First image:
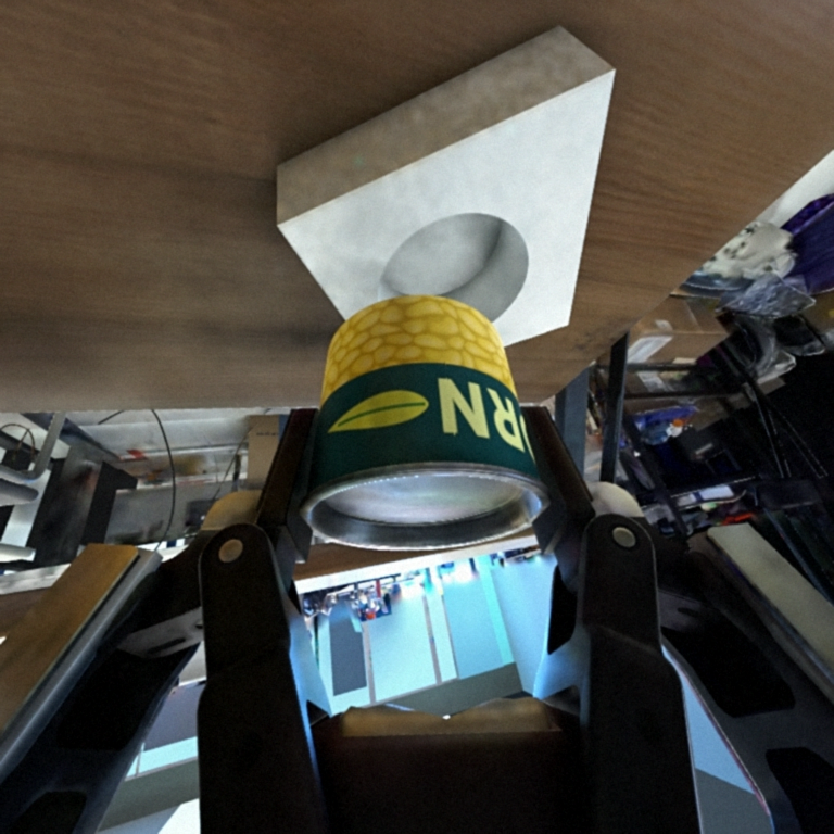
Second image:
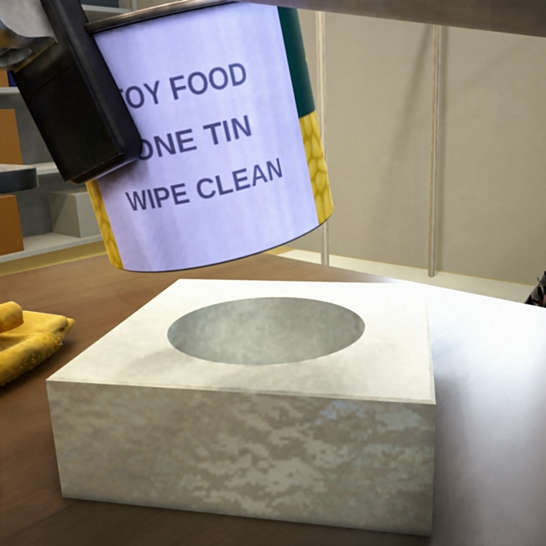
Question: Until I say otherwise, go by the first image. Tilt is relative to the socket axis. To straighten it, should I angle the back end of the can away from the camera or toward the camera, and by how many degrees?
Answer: Away from the camera, 8 degrees
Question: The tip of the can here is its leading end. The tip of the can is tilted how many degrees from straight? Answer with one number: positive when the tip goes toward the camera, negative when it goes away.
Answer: -8°
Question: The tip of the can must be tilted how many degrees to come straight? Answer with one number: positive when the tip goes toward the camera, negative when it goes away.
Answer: +8°
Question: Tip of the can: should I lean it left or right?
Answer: Left.
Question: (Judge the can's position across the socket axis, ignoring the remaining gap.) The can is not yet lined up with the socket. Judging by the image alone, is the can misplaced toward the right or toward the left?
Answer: Toward the left
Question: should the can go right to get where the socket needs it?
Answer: yes
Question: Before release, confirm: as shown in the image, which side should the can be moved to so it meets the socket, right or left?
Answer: Right
